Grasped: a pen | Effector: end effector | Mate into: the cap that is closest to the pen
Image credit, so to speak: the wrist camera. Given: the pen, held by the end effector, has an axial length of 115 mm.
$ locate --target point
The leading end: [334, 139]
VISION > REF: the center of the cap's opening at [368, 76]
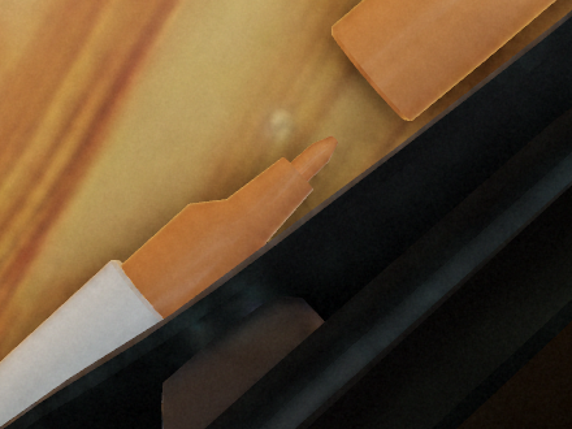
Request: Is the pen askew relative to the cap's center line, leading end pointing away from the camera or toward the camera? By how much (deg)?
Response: away, 12°

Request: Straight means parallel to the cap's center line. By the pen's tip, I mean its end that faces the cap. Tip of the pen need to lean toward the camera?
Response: Yes

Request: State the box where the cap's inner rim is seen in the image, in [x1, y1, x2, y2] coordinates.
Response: [333, 35, 403, 117]

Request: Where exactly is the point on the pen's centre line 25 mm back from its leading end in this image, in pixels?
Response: [148, 310]

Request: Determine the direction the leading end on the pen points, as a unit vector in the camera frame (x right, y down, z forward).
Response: [0.74, -0.67, 0.07]

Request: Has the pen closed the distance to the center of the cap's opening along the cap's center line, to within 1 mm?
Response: no

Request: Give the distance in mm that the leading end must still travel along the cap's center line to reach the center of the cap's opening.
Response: 6.5 mm

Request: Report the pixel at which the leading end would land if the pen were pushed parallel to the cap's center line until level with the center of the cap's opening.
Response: [385, 97]

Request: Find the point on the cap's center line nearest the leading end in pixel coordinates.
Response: [319, 117]
